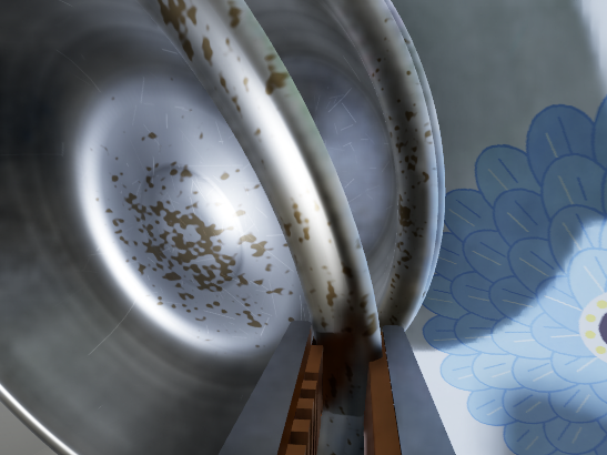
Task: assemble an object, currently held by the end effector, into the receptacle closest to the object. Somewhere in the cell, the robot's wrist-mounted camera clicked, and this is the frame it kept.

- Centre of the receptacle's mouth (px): (222, 192)
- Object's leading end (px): (191, 230)
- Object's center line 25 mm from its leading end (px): (133, 255)
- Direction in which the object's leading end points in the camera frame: [0.39, -0.40, 0.83]
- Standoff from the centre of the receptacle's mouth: 2.0 cm
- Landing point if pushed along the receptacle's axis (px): (234, 218)
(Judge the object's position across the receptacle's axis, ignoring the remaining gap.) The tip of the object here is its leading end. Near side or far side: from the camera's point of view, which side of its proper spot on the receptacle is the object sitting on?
Near side
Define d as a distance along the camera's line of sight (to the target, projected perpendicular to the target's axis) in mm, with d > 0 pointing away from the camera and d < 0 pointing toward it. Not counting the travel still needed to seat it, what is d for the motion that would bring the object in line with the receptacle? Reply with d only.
2
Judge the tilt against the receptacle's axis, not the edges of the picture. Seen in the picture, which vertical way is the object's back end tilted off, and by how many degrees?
Down, 5°
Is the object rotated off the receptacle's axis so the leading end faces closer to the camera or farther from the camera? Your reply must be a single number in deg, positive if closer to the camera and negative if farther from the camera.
-10
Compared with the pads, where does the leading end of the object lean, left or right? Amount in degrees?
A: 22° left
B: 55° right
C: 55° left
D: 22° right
D
